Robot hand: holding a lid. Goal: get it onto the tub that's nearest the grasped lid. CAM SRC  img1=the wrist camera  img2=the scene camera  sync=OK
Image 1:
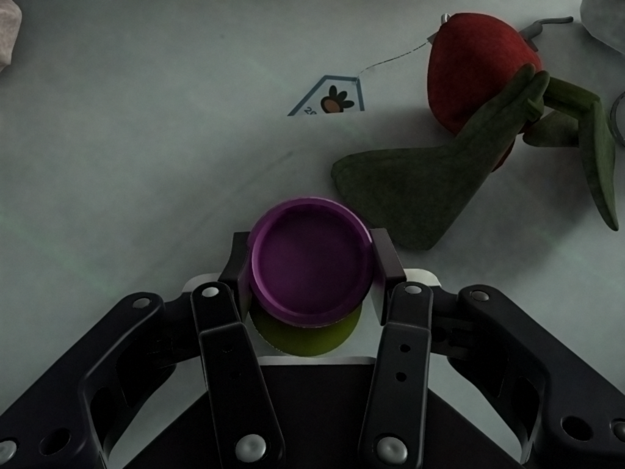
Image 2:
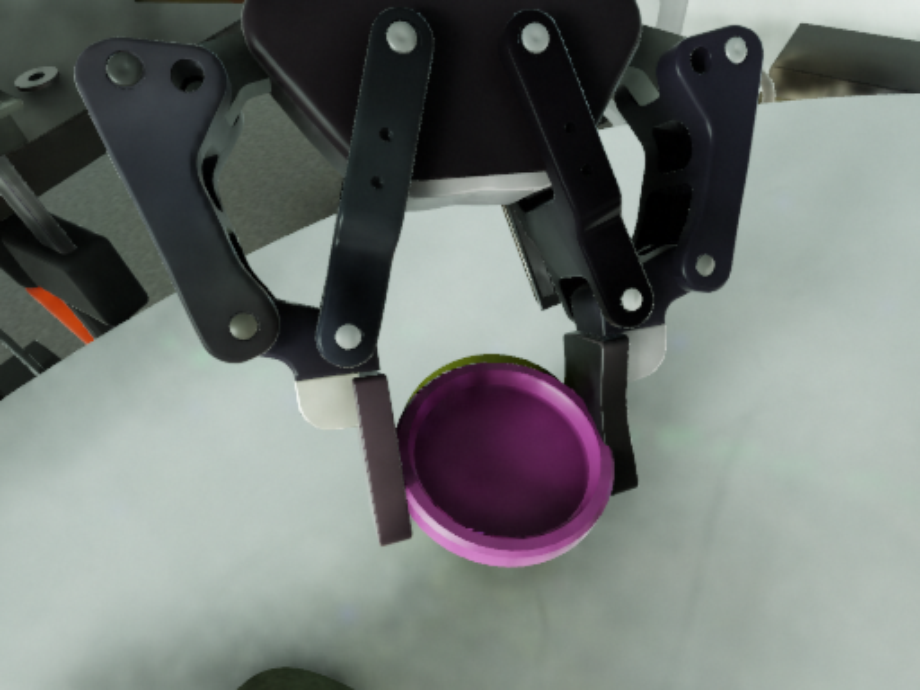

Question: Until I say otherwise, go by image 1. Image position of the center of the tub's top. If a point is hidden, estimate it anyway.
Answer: [306, 295]

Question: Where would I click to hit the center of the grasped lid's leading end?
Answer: [310, 262]

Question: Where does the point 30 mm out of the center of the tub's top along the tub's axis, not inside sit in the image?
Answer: [321, 284]

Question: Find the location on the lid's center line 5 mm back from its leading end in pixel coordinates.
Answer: [310, 259]

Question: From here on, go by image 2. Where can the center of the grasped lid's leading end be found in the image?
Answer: [500, 459]

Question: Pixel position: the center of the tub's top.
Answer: [489, 426]

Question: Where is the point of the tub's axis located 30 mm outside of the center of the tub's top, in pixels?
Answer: [483, 355]

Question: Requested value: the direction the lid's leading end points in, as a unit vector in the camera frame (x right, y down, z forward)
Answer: [-0.08, 0.66, 0.75]

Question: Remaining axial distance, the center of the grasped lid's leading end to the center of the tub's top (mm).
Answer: 5 mm

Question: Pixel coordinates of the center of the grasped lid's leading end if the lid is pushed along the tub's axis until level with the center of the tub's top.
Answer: [501, 469]

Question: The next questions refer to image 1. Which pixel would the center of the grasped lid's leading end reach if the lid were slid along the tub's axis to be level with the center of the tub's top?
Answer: [307, 264]

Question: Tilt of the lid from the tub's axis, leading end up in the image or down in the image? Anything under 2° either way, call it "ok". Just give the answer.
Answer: ok

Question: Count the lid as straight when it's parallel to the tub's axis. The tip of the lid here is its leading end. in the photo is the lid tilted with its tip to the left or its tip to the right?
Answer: right

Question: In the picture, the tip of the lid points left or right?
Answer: right

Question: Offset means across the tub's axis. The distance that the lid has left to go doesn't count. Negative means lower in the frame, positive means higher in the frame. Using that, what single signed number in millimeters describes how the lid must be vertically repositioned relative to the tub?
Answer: -12 mm
